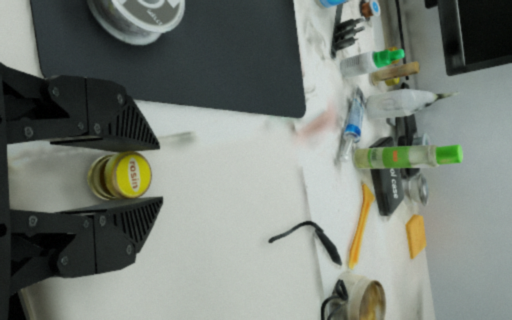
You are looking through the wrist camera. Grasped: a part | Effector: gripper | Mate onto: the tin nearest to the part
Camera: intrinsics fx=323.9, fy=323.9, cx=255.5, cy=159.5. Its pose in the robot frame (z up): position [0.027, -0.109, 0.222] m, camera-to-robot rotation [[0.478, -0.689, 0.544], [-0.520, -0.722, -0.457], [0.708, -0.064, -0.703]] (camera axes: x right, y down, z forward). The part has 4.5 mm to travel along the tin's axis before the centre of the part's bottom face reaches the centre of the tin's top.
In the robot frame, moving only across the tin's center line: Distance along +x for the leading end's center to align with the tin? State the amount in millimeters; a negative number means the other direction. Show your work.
Move down in the image ≈ 0.6 mm, along [-0.67, -0.75, 0.00]
Move farther from the camera ≈ -2.3 mm, along [0.75, -0.67, 0.00]
x: 0.6 × -0.67 + -2.3 × 0.75 = -2.1 mm
Answer: -2.1
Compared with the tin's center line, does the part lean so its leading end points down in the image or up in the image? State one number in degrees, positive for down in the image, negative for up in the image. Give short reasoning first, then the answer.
Leading end at [125, 175]
10 mm back along its center line: [136, 174]
If it were straight, that would be at [132, 174]
The difference has a component of 0.2 px up in the image
At about 1.61 px/mm, that's 0.2 / 1.61 = 0.1 mm
Its rear end leans asin(0.1 / 10) = 1° that way, so its leading end points down in the image
Answer: +1
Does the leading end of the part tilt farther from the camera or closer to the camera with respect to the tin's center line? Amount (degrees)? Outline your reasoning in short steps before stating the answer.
If it were straight, the part would be seen about 23° from end-on
It's seen about 37° from end-on
Its rear end leans 37 - 23 = 14° farther from the camera, so its leading end points closer to the camera
Answer: closer, 14°
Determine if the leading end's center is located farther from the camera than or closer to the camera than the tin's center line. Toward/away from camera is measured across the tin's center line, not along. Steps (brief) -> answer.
Leading end at [125, 175], tin at [119, 176]
Gap along the axis ≈ 4.5 mm
Pushed straight on, it lands at [122, 175]
Its miss has a component of 3.5 px farther from the camera
Scale that way ≈ 1.55 px/mm
Offset = 3.5 / 1.55 = 2.3 mm
Answer: farther
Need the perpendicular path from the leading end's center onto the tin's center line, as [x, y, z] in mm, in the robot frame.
[-2.1, 1.1, 0.0]
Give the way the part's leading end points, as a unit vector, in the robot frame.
[-0.18, 0.15, -0.97]
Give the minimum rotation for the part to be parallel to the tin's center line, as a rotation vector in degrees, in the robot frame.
[-9, -10, 0]
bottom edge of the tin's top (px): [120, 197]
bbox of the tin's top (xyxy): [97, 156, 139, 197]
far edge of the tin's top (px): [139, 175]
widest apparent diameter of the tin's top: 42 px
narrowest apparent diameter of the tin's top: 41 px
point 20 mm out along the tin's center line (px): [133, 175]
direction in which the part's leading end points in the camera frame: [-0.85, 0.08, 0.52]
